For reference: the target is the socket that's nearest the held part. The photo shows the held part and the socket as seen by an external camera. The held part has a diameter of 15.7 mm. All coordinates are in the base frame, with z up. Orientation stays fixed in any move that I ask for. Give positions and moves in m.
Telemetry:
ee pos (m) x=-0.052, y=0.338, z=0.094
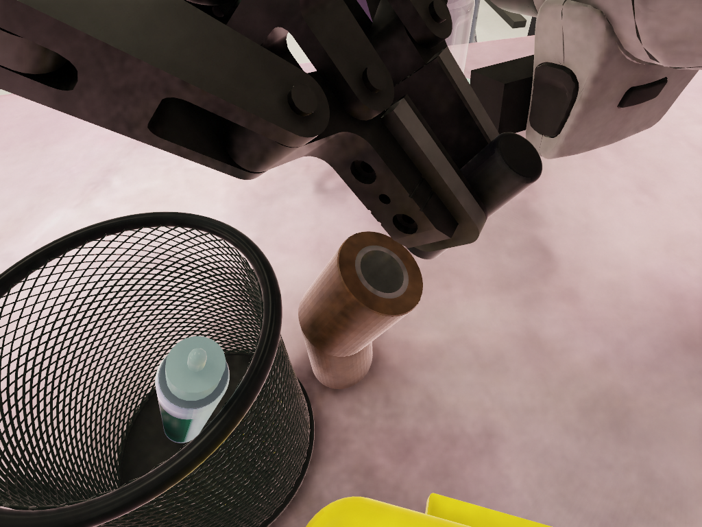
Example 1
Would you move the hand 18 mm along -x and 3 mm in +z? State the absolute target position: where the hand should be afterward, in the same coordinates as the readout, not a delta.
x=-0.070, y=0.338, z=0.097
